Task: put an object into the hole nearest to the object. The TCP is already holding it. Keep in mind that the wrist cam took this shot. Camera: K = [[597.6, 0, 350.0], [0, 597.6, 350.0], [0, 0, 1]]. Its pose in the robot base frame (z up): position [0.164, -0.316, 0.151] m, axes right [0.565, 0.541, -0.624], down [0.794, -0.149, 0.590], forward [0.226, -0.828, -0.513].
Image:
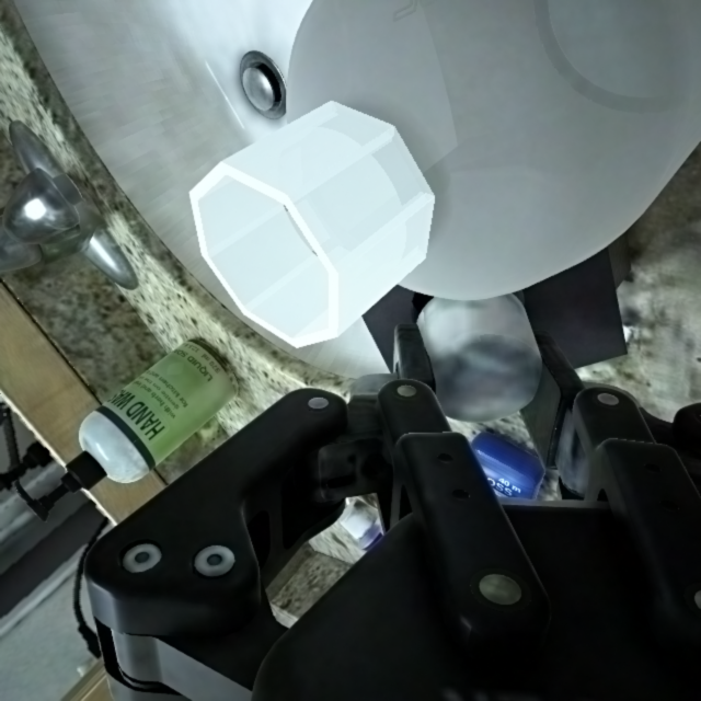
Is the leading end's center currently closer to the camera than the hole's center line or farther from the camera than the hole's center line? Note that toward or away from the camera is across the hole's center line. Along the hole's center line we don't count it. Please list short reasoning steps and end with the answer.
Leading end at [470, 329], hole at [466, 309]
Gap along the axis ≈ 12.5 mm
Pushed straight in, it lands at [465, 304]
Its miss has a component of 5.2 px closer to the camera
Scale that way ≈ 2.77 px/mm
Offset = 5.2 / 2.77 = 1.9 mm
Answer: closer
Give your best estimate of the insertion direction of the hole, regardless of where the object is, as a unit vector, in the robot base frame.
[-0.30, -0.54, -0.78]
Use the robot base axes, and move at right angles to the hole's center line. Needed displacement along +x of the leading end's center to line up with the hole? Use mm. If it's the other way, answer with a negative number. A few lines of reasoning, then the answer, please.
Move right ≈ 0.2 mm, along [0.32, 0.71, -0.62]
Move farther from the camera ≈ 1.9 mm, along [0.90, -0.44, -0.04]
x: 0.2 × 0.32 + 1.9 × 0.9 = 1.8 mm
Answer: 1.8
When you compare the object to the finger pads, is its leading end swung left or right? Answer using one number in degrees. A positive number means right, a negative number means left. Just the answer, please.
-1
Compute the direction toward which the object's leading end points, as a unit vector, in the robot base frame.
[-0.32, -0.53, -0.79]
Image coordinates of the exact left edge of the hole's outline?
[412, 321]
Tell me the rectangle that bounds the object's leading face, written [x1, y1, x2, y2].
[415, 283, 527, 370]
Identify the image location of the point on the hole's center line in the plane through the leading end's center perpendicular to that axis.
[472, 334]
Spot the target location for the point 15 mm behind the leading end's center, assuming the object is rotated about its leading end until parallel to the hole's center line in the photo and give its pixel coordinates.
[478, 363]
